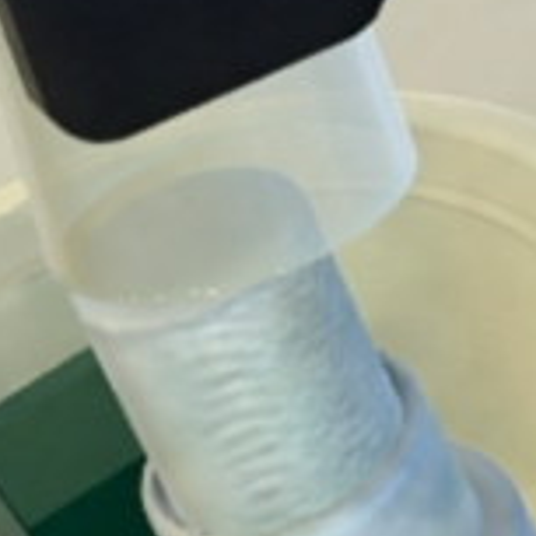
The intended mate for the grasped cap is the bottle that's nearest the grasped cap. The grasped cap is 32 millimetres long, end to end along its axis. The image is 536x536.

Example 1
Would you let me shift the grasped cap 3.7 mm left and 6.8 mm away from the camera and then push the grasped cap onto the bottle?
Not yet. Tilt the grasped cap's back end 7° left and 7° towards the camera, pivoting on its bottom. Then make that move, and guide it straight on.
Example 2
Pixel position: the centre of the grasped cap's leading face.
(231, 208)
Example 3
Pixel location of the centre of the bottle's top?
(184, 242)
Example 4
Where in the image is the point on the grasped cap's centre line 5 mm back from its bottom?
(209, 139)
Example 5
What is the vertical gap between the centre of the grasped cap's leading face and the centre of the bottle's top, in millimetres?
4.9
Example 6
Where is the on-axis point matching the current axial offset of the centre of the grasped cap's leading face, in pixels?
(155, 185)
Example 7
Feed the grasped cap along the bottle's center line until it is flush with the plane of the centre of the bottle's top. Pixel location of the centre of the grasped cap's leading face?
(259, 266)
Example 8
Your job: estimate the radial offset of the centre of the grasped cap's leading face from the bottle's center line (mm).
7.7
